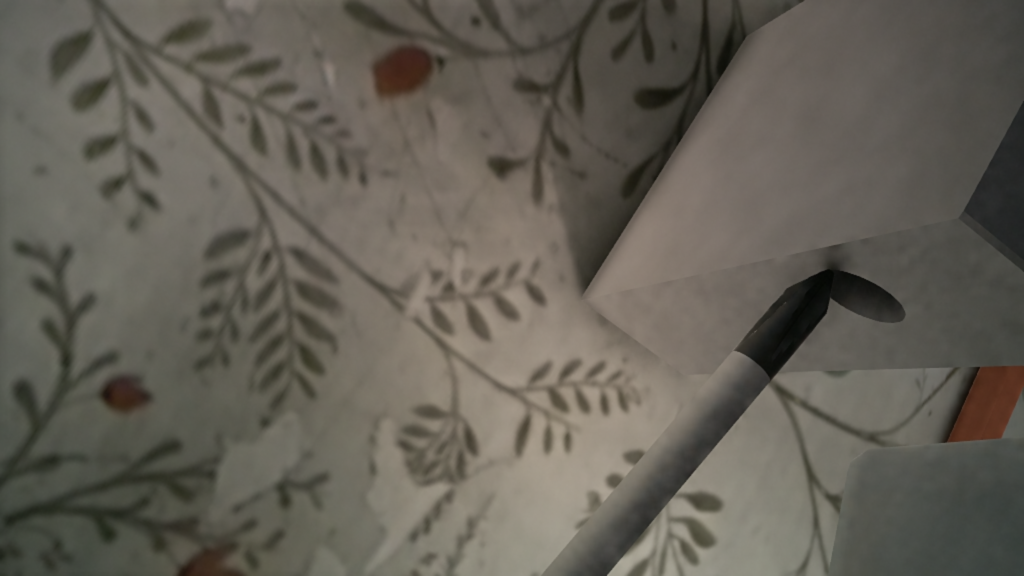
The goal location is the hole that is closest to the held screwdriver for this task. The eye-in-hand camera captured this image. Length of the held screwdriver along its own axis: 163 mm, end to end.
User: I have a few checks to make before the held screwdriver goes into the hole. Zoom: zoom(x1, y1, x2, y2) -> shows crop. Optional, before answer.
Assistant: zoom(620, 200, 990, 570)
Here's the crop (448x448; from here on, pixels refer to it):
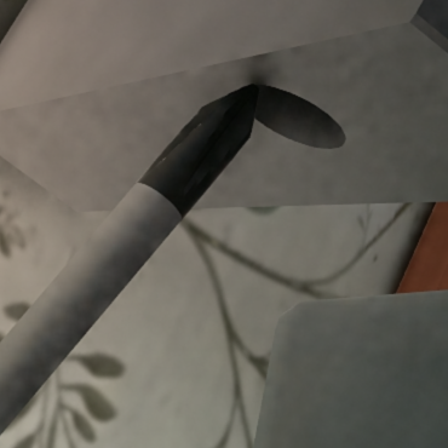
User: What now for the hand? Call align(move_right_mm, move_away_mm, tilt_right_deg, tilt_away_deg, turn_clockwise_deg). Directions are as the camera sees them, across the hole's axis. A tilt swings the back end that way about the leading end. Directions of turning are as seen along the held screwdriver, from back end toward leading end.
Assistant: align(4.2, 2.7, 10, 0, 0)
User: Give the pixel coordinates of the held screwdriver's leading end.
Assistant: [255, 87]
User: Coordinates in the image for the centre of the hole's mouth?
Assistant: [290, 116]
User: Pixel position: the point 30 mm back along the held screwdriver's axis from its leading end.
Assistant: [51, 327]
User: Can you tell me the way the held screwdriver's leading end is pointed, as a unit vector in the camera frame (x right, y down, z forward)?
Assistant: [0.66, -0.72, 0.19]
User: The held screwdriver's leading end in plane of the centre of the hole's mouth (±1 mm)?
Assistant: yes
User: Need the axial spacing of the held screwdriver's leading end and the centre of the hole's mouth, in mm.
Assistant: 0 mm
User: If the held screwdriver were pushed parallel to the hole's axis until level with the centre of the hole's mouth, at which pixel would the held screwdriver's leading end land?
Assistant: [255, 86]
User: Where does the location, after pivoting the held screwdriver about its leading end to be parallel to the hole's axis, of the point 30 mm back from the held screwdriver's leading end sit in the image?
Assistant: [98, 361]
